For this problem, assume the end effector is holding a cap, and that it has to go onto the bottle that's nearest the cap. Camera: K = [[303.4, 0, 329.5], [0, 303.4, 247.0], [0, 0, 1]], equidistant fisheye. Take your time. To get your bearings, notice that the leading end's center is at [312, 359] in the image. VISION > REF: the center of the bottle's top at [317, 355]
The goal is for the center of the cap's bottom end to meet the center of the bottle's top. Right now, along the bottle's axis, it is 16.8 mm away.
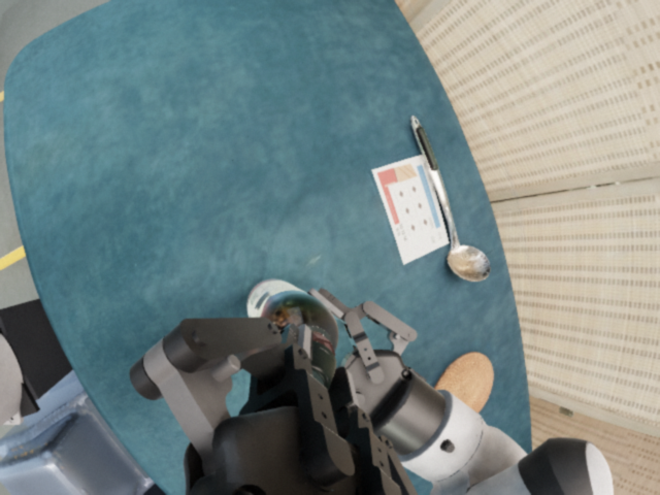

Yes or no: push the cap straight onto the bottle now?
No. Swing the cap's rear end 31 degrees right and 20 degrees toward the top of the picture, pivoting on its leading end. Move the cap 8.2 mm right and 4.4 mm toward the bottom of the picture. Then push it straight on.
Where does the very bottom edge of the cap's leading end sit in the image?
[314, 377]
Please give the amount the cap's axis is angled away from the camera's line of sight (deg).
45
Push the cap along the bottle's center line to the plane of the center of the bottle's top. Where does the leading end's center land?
[305, 350]
